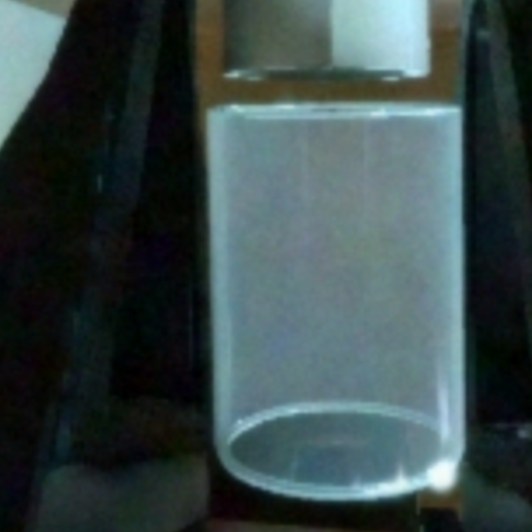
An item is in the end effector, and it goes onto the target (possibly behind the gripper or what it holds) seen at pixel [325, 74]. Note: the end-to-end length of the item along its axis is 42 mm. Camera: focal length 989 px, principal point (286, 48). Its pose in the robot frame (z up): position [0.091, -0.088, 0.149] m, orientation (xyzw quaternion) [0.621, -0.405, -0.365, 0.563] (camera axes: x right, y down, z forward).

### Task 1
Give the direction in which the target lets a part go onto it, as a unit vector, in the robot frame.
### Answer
[0.00, 0.00, -1.00]
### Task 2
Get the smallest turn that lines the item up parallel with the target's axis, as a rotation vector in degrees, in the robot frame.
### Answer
[-2, 3, 0]
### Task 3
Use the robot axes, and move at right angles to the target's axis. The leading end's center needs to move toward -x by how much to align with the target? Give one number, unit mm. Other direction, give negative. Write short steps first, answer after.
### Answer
Move to the right ≈ -0.9 mm, along [0.44, -0.90, 0.00]
Move further from the camera ≈ 1.9 mm, along [-0.90, -0.44, 0.00]
x: -0.9 × 0.44 + 1.9 × -0.9 = -2.1 mm
Answer: 2.1
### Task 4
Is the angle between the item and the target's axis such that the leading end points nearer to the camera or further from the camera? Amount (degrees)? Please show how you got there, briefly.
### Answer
Leading end at (333, 106)
30 mm back along its center line: (337, 352)
If it were straight, that would be at (335, 356)
The difference has a component of 3.6 px further from the camera
At about 1.72 px/mm, that's 3.6 / 1.72 = 2.1 mm
Its back end leans asin(2.1 / 30) = 4° that way, so its leading end points nearer to the camera
Answer: Nearer, 4°
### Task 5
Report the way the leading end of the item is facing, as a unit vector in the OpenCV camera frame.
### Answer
[-0.02, -1.00, 0.03]
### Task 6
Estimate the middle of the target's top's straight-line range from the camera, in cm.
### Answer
12.4 cm
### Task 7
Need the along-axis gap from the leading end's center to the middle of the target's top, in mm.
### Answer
4.0 mm
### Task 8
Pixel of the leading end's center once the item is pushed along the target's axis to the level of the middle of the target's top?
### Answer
(333, 73)
